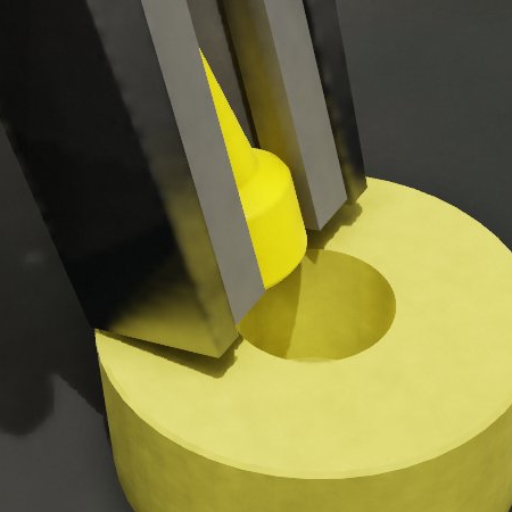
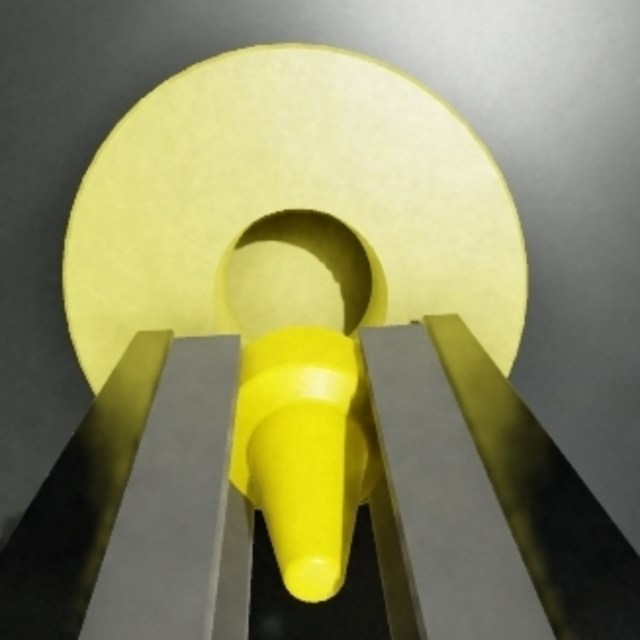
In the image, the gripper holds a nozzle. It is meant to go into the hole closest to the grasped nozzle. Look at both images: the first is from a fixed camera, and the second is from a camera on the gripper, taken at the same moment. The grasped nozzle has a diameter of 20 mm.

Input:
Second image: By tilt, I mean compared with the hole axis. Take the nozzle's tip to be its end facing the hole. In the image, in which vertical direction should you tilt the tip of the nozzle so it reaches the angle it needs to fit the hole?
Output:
Down
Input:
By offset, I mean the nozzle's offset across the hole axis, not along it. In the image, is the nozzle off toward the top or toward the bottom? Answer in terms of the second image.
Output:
Bottom
